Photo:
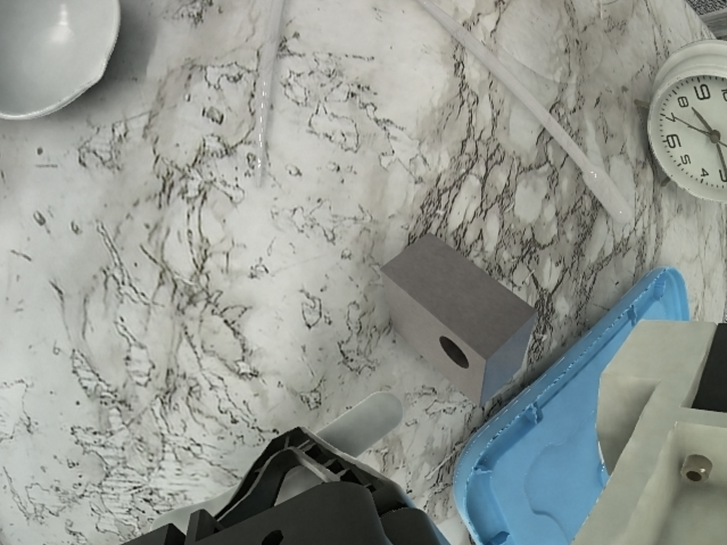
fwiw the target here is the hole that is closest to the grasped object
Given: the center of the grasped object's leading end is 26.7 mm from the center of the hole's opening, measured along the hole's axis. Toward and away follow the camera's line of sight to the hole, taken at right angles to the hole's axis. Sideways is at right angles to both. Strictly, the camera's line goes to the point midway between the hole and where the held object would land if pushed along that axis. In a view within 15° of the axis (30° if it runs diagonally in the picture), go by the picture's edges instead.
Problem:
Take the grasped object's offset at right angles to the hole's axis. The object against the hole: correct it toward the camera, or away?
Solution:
away
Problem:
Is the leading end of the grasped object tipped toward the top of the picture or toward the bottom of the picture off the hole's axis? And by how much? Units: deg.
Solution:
Down, 4°
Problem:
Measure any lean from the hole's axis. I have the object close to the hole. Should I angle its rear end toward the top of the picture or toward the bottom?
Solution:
Bottom
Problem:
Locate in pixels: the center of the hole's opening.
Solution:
(453, 352)
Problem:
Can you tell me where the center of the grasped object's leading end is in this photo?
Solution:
(399, 399)
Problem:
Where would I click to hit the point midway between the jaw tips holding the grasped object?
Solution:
(304, 453)
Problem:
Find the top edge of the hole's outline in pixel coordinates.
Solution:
(440, 336)
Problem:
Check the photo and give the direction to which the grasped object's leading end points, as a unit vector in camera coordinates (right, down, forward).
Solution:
[0.79, -0.53, 0.31]
